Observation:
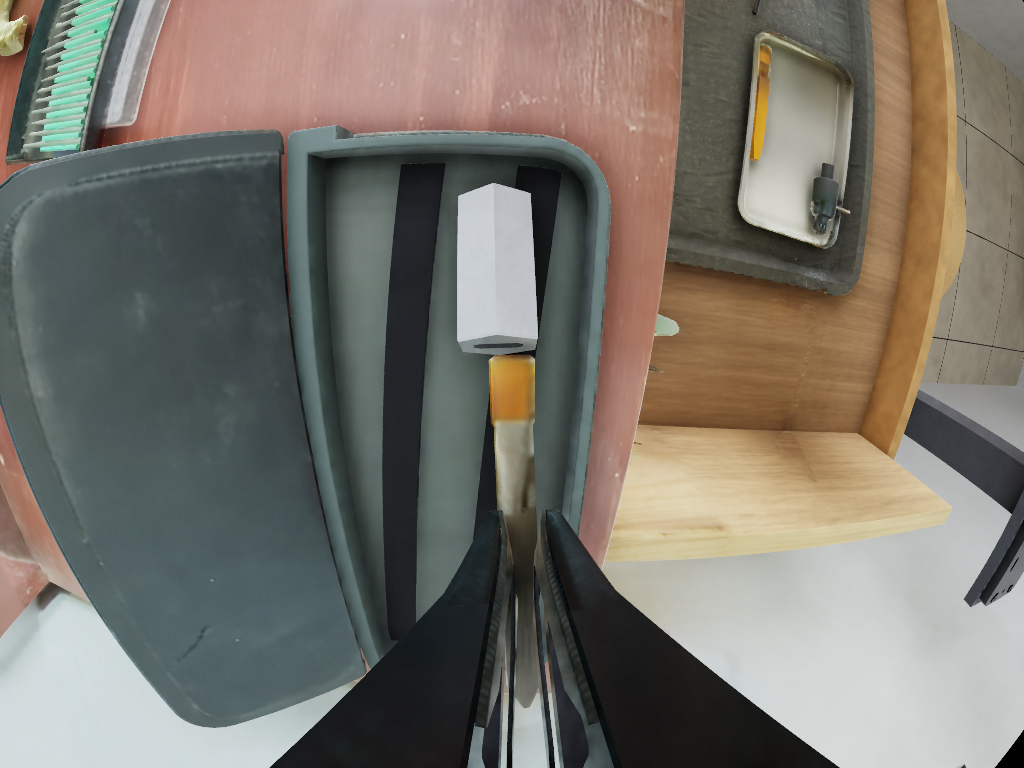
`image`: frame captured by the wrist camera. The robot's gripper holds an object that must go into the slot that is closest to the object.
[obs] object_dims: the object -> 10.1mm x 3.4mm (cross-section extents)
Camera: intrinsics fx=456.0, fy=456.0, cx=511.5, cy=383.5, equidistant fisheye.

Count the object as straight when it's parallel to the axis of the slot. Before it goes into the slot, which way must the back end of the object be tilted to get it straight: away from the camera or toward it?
The back end must be tilted 6.0° toward the camera.
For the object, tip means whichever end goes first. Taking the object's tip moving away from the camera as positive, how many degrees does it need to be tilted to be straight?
6.0°
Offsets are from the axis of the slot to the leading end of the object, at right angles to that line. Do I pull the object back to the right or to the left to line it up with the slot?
left
